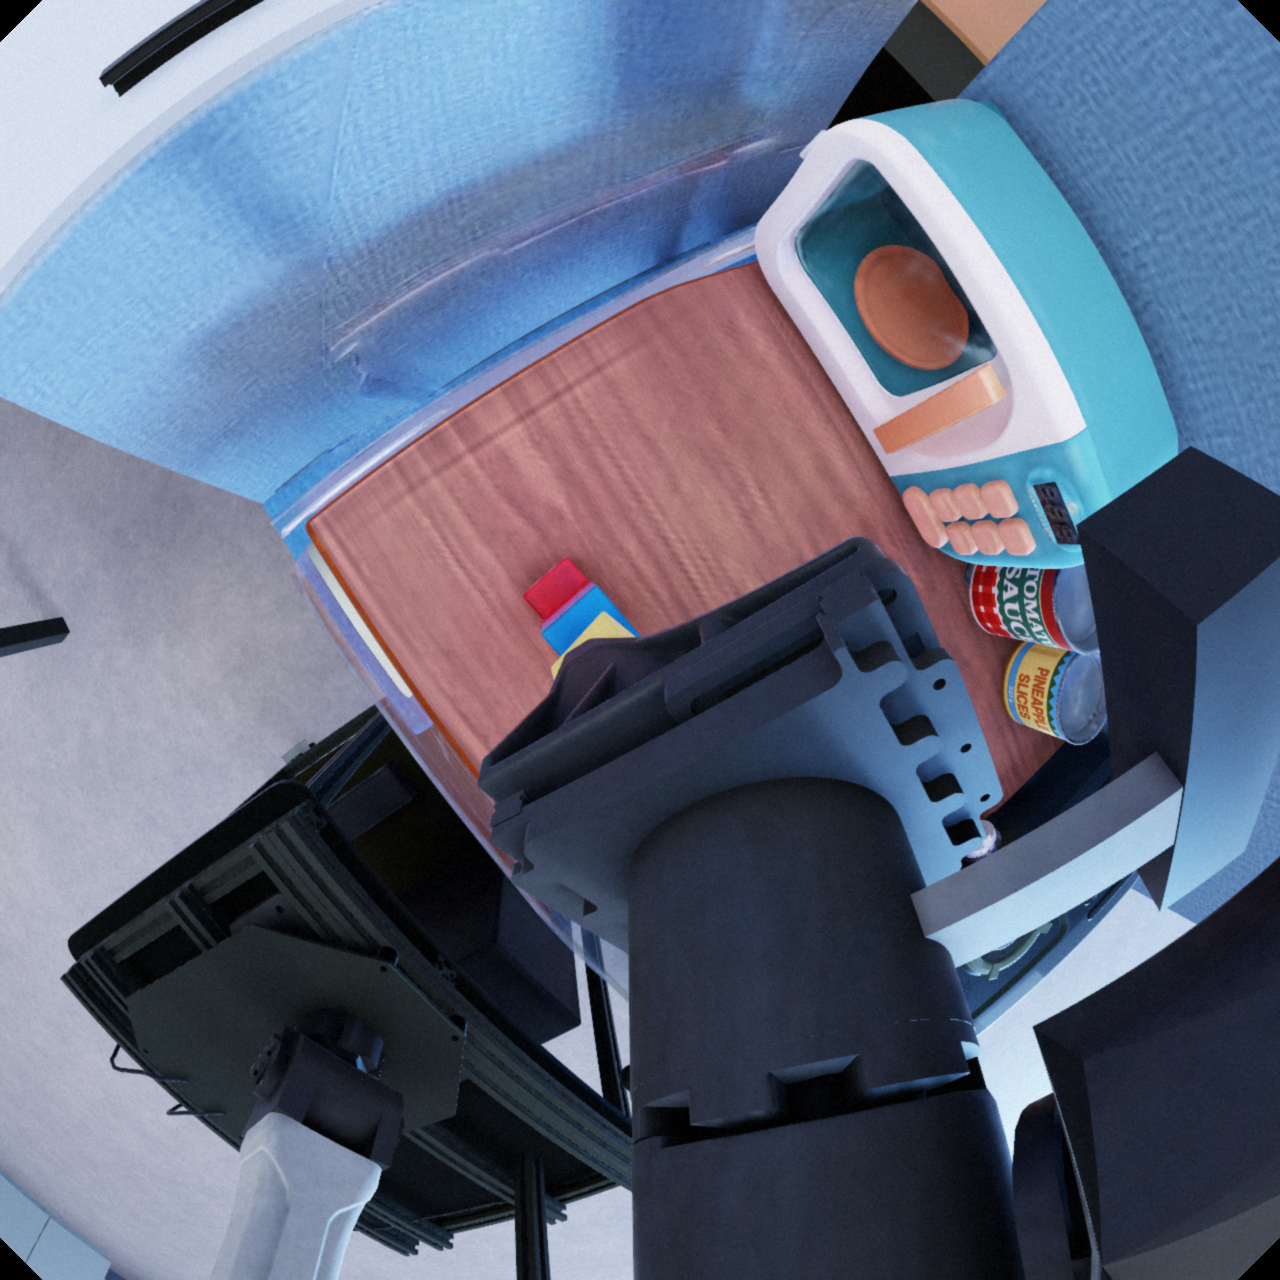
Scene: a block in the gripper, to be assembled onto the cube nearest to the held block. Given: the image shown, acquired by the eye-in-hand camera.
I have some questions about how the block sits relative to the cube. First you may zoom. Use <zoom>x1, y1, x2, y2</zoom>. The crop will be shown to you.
<zoom>500, 560, 740, 800</zoom>
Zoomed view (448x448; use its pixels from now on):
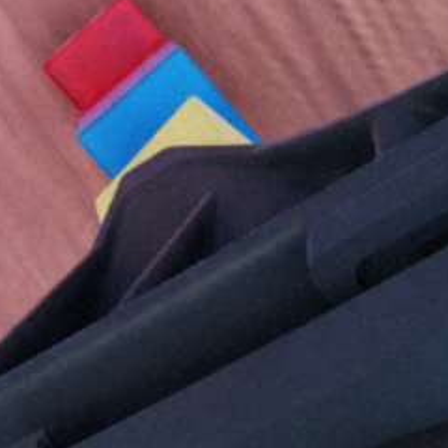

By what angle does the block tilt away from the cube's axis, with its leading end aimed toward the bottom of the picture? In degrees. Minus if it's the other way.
-14

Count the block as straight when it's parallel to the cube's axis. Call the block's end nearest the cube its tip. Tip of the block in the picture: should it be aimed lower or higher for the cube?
lower

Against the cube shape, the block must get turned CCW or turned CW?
CW

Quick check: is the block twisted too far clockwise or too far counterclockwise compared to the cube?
counterclockwise

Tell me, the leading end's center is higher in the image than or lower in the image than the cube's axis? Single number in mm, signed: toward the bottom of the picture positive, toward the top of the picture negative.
+7.8

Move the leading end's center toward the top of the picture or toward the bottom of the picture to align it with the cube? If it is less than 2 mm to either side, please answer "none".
up

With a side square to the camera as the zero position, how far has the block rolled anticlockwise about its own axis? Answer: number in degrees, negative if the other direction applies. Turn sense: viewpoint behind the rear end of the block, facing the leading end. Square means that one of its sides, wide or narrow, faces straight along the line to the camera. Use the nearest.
+22
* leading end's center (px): [198, 191]
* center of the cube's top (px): [173, 144]
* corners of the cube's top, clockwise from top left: [73, 137], [180, 44], [272, 151], [167, 242]
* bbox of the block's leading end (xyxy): [92, 91, 300, 283]
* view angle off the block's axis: 28°
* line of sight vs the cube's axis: 9°

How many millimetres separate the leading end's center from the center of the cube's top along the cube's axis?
Unclear from nearly end-on: roughly 0 to 14 mm. A look from the side would help.
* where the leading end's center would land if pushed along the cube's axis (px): [193, 182]
